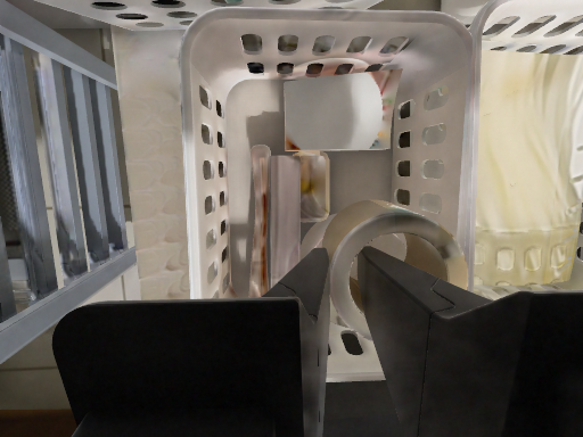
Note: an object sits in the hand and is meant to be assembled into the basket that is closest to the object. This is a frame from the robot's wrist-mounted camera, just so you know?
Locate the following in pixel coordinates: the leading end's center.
[371, 249]
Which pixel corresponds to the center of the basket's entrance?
[330, 210]
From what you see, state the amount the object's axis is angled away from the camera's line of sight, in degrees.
17
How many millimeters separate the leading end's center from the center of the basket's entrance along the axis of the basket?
Can't tell exactly when looking along the axis: roughly 7 to 23 mm. A side view would settle it.
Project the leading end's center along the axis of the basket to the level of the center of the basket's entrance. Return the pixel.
[363, 242]
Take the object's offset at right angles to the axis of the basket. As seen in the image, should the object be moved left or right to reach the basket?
Left
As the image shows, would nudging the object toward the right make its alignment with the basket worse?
Yes
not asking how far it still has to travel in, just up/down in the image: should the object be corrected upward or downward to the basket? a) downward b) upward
b
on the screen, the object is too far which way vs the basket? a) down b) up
a
